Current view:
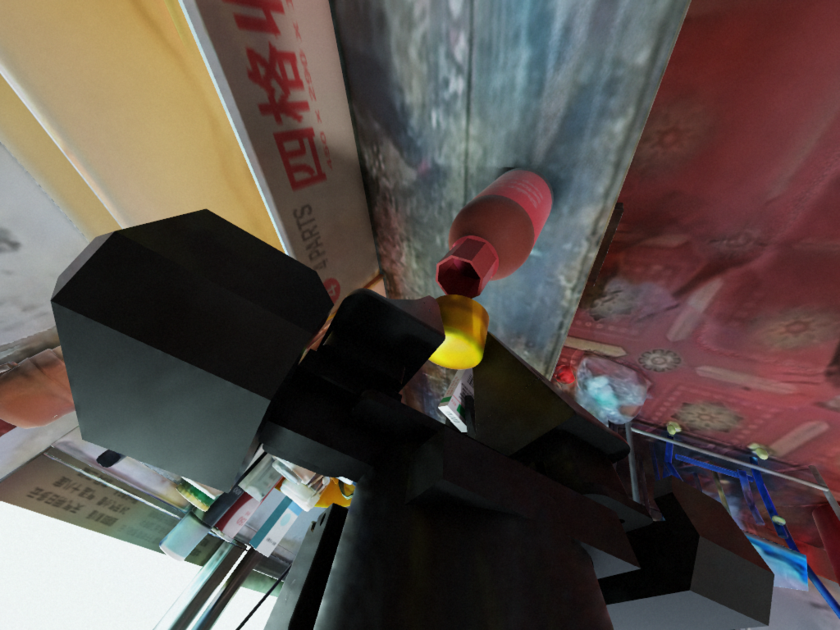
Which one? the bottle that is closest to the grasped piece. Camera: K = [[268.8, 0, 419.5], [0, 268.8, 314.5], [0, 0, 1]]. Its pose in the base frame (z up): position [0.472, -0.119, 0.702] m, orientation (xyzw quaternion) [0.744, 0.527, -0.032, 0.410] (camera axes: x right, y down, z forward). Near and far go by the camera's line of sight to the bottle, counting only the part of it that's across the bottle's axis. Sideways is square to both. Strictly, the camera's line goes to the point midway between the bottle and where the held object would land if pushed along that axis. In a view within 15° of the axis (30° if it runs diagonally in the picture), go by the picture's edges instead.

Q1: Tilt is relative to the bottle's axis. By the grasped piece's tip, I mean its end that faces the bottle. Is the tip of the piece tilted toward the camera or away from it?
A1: toward

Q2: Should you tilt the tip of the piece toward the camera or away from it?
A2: away

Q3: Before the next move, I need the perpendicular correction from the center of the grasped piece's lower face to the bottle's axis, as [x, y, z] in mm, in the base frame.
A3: [-17.4, 4.1, 0.0]

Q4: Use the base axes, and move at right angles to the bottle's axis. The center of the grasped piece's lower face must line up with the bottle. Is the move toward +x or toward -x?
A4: -x

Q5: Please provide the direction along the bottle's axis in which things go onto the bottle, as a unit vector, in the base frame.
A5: [0.00, 0.00, -1.00]

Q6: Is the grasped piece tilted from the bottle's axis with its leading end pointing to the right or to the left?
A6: Left

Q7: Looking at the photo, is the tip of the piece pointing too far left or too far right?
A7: It's pointing too far left.

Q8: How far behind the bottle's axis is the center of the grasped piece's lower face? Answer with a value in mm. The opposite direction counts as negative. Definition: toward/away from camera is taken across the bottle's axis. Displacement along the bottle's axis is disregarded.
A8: 13.7

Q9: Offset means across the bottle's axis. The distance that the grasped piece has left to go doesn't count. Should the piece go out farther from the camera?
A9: No

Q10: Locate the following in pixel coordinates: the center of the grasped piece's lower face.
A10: (458, 314)

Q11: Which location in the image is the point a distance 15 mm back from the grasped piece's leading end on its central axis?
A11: (452, 334)

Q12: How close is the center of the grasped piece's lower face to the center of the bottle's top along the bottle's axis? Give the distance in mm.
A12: 7.5 mm

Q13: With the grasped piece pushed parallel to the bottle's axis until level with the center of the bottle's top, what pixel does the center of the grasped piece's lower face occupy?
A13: (463, 306)

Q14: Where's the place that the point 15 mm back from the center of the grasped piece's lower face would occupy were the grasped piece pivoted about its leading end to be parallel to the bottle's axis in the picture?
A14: (447, 330)
